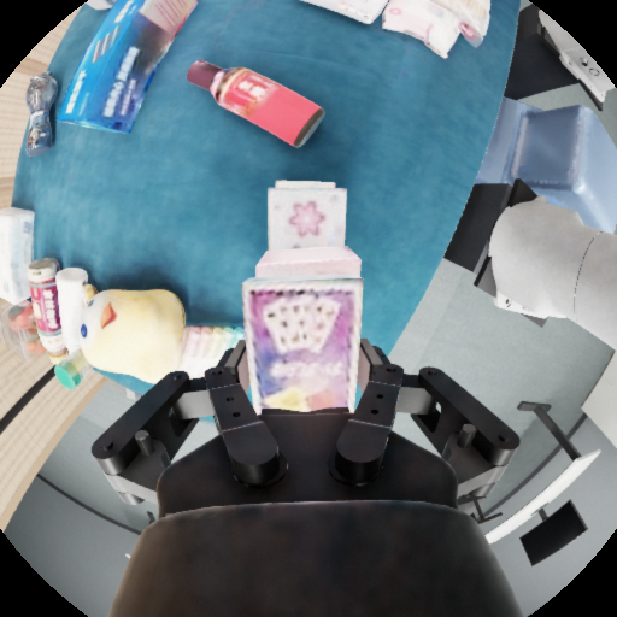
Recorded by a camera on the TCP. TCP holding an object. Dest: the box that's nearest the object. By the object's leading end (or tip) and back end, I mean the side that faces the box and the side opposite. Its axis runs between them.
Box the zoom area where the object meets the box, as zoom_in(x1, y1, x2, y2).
zoom_in(150, 200, 430, 480)
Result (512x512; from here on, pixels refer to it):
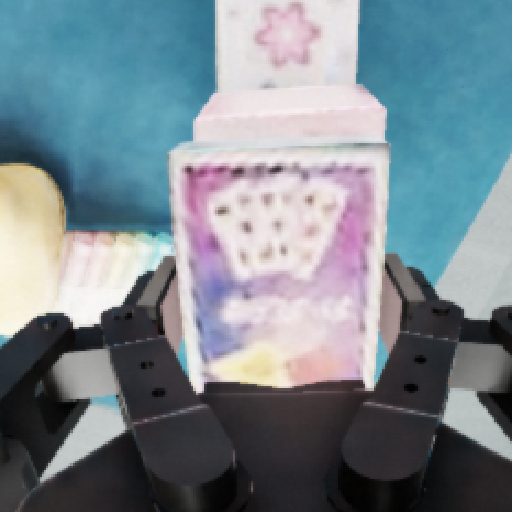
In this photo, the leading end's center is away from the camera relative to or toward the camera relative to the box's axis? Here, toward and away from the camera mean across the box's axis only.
away
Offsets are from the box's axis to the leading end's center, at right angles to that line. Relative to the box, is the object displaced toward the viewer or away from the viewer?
Away from the viewer
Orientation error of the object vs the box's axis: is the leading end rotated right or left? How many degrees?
0°
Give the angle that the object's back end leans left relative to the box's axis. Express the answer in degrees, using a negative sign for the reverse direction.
0
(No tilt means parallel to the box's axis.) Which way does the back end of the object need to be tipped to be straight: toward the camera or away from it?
The back end needs to be tipped away from the camera.
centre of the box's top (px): [285, 243]
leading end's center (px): [279, 276]
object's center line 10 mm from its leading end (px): [279, 290]
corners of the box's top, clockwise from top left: [182, 109], [387, 108], [366, 346], [204, 348]
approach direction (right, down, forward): [-0.03, -0.39, 0.92]
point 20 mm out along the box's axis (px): [286, 272]
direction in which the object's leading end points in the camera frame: [-0.03, -0.26, 0.96]
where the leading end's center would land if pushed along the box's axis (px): [279, 251]
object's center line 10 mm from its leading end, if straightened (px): [279, 293]
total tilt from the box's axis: 8°
